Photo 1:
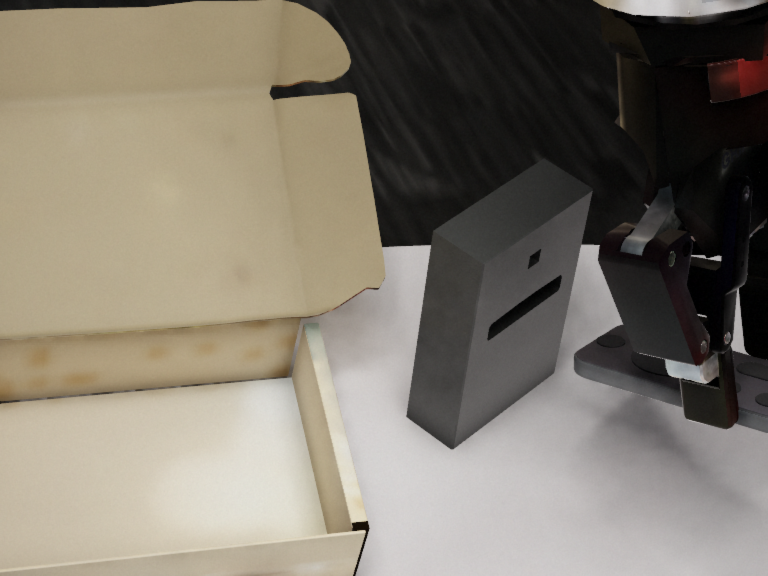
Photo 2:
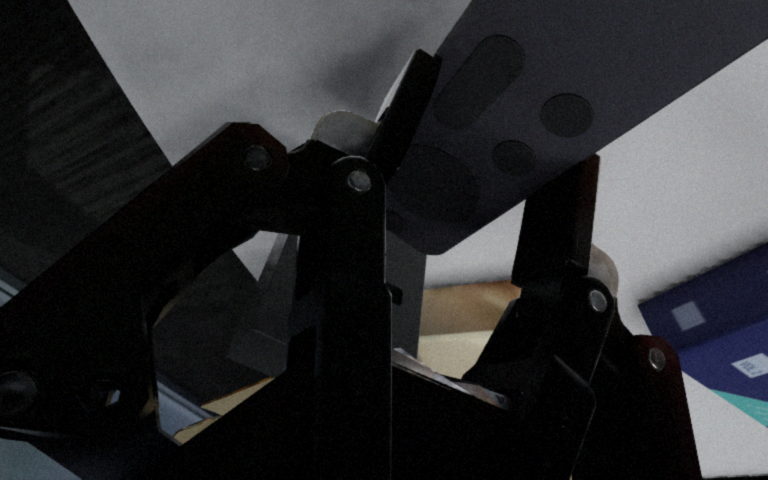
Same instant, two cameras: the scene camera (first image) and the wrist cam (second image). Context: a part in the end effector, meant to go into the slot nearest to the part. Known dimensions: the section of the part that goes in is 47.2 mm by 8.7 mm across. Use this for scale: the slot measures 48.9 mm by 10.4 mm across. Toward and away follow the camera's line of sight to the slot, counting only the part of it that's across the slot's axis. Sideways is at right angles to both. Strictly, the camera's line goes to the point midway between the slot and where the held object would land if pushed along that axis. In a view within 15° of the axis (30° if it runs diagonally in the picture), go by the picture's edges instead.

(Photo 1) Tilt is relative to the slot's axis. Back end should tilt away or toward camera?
away
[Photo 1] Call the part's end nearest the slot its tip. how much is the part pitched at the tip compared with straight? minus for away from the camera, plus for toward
-8°
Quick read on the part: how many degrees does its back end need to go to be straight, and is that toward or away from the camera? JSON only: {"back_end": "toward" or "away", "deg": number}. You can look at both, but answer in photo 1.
{"back_end": "away", "deg": 8}
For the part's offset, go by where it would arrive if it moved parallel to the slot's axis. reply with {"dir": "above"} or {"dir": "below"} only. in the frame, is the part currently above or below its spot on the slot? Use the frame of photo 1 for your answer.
{"dir": "above"}
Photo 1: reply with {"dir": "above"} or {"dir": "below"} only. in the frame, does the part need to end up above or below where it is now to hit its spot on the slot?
{"dir": "below"}
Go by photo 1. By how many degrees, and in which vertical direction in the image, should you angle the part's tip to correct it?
15° up
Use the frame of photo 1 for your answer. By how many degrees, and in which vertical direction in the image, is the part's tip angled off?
15° down
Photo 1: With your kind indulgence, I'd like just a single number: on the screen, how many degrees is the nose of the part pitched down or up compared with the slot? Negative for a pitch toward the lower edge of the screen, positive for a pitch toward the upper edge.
-15°
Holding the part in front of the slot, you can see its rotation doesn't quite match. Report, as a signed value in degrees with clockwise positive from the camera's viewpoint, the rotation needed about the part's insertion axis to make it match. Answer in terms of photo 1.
-11 degrees
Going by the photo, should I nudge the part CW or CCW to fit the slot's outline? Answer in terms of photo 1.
Nudge it 11° CCW.
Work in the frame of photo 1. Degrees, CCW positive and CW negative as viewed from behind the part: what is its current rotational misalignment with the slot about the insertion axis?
-11°
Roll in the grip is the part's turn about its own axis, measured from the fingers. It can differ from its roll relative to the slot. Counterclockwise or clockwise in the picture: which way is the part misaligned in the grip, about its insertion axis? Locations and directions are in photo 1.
clockwise
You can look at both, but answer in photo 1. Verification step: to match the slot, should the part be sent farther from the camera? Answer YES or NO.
NO
